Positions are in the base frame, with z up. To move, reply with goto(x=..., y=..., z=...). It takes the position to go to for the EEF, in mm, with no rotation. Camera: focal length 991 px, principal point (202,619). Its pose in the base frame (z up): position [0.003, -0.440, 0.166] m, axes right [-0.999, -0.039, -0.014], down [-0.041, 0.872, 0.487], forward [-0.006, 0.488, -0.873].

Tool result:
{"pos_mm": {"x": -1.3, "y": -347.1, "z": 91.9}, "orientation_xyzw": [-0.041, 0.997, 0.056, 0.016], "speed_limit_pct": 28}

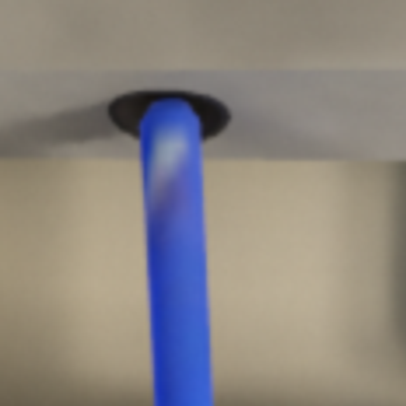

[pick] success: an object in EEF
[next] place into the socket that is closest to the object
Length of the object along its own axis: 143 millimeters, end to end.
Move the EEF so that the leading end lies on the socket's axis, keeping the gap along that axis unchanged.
goto(x=-1.4, y=-345.5, z=88.1)
